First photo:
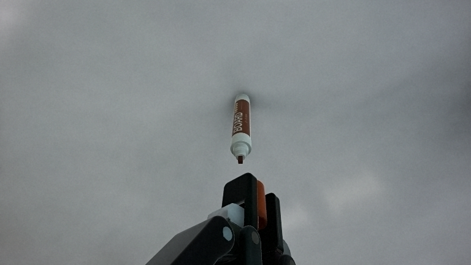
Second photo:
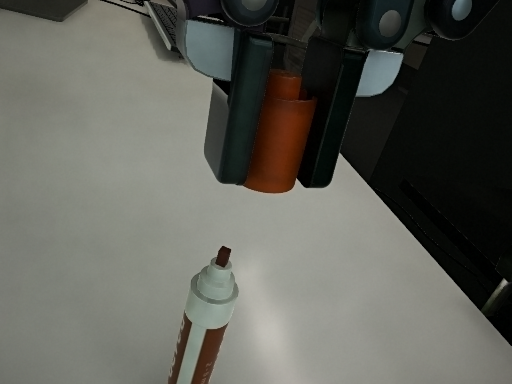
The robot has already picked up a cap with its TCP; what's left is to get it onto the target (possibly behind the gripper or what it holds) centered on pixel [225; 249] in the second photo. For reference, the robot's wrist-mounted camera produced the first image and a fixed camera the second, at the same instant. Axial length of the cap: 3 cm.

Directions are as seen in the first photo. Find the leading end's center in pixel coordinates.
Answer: (250, 187)

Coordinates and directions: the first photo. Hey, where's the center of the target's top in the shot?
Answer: (240, 162)

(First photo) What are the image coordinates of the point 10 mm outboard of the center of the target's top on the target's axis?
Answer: (240, 170)

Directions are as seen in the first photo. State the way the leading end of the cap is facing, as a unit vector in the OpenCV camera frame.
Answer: [0.06, -0.63, 0.78]

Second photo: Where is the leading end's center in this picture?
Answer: (263, 179)

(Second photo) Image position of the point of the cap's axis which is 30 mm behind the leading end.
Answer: (284, 73)

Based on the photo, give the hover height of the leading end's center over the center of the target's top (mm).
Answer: 34.0 mm

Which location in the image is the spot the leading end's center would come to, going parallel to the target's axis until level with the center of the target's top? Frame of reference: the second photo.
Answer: (235, 269)

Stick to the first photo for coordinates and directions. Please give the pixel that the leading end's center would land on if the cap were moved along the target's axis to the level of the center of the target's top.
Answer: (249, 155)

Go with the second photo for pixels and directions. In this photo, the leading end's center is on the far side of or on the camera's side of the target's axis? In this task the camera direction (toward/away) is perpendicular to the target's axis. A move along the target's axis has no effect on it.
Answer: camera's side

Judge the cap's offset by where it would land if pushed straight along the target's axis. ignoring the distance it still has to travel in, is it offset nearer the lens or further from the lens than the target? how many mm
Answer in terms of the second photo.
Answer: nearer the lens, 9.0 mm

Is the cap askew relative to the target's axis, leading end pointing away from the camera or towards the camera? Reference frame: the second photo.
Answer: towards

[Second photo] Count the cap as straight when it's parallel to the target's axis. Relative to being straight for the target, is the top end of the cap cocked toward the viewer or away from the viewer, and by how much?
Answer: Away from the viewer, 2.5°

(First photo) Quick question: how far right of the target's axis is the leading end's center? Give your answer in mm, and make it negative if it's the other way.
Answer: 7.3

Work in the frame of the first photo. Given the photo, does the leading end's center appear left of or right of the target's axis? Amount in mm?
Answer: right, 7.3 mm

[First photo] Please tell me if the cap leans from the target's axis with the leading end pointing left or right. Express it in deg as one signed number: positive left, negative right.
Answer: -1.0
